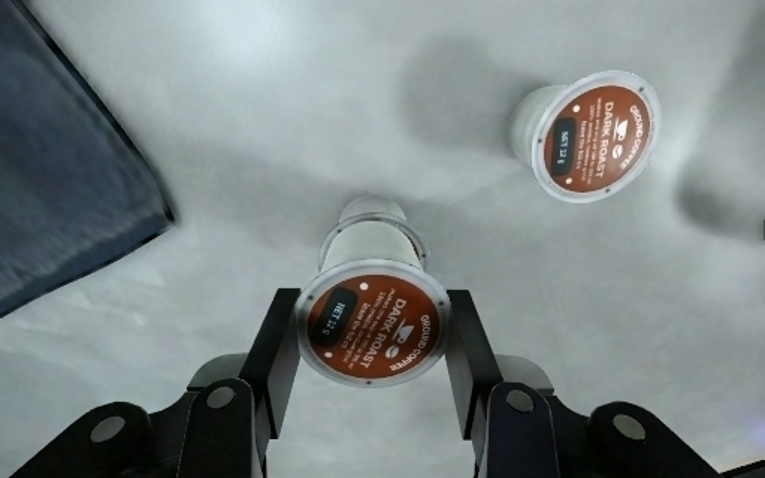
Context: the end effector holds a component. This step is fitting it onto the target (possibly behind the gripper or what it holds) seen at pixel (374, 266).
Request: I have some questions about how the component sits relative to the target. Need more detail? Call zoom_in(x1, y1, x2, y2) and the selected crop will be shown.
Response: zoom_in(230, 110, 470, 350)
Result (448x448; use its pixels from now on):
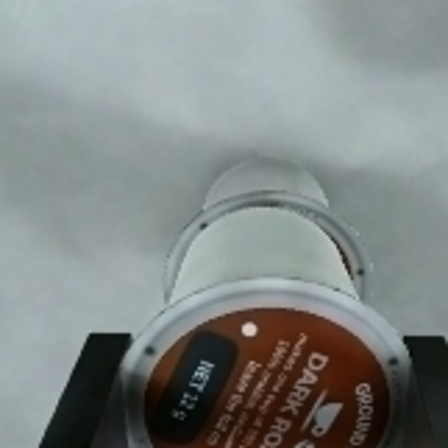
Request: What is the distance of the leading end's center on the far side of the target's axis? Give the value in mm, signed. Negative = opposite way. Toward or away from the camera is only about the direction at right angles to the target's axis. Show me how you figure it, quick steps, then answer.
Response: Leading end at [262, 280], target at [269, 291]
Gap along the axis ≈ 5.2 mm
Pushed straight on, it lands at [262, 269]
Its miss has a component of 22.2 px to the near side
Scale that way ≈ 3.68 px/mm
Offset = 22.2 / 3.68 = 6.0 mm
So: -6.0
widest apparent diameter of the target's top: 182 px
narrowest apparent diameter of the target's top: 157 px
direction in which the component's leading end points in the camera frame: [-0.05, -0.43, 0.90]
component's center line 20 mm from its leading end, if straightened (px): [263, 330]
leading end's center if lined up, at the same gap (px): [269, 303]
